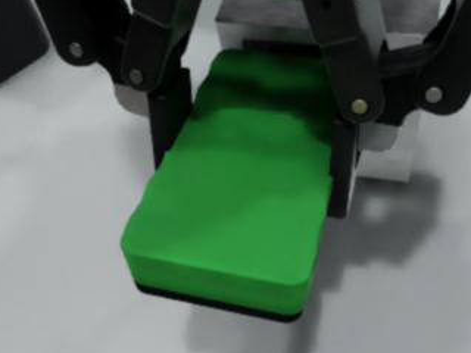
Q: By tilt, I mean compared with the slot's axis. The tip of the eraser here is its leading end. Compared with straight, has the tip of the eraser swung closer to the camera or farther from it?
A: farther
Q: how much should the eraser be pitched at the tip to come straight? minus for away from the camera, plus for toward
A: +11°
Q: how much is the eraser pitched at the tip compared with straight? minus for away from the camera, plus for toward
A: -11°
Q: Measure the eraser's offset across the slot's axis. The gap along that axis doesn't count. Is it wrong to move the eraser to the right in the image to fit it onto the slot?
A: No
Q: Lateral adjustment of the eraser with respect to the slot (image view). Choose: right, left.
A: Right
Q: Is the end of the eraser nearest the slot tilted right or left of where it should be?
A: right
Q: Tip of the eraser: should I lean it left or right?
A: Left.
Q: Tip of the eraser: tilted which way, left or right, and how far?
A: 3° to the right
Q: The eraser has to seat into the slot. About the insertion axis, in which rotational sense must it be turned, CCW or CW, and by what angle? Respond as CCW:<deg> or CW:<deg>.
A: CCW:2
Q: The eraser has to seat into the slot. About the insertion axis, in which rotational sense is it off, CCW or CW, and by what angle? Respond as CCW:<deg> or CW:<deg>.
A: CW:2
